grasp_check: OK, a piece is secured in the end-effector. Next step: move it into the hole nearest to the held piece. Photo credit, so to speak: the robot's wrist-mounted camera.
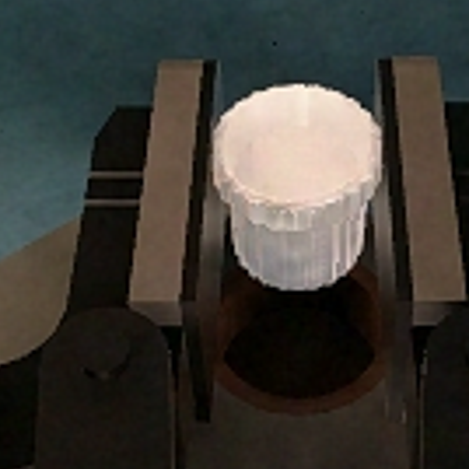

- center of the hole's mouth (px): (298, 327)
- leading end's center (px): (298, 241)
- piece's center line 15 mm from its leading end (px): (296, 158)
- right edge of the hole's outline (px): (382, 326)
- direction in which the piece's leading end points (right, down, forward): [0.05, 0.61, 0.79]
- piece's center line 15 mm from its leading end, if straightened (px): (296, 158)
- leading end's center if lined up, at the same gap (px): (297, 273)
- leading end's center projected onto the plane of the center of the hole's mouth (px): (298, 296)
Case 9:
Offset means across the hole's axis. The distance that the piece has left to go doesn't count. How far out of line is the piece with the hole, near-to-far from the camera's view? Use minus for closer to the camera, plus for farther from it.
+4.9 mm
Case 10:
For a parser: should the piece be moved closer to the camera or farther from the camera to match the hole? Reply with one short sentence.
It should be moved closer to the camera.
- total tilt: 0 deg
